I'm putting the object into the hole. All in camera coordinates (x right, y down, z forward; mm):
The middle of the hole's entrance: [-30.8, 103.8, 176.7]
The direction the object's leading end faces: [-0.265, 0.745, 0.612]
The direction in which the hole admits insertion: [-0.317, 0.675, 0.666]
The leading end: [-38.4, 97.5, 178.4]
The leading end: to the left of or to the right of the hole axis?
Left

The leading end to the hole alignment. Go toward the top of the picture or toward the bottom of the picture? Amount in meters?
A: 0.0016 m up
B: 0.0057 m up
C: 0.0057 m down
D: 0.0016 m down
C

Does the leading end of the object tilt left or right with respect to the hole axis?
Right

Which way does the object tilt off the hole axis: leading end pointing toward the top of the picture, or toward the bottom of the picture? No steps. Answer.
Down
